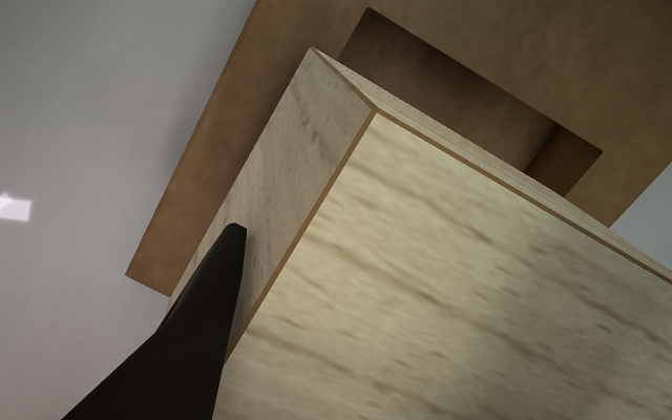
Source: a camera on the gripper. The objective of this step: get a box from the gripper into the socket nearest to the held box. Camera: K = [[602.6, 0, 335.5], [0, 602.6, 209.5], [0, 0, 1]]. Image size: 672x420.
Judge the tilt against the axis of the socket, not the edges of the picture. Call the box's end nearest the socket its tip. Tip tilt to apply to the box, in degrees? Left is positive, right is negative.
-13°
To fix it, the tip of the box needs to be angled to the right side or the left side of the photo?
It needs to be angled to the right side.
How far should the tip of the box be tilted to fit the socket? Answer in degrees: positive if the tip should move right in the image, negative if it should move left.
+13°
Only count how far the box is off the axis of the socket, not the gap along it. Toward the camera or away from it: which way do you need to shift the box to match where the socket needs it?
Toward
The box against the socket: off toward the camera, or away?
away
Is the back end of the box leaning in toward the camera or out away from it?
toward
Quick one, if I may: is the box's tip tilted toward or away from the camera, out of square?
Away
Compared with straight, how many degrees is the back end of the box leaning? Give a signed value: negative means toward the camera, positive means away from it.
-7°
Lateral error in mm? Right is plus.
-15 mm
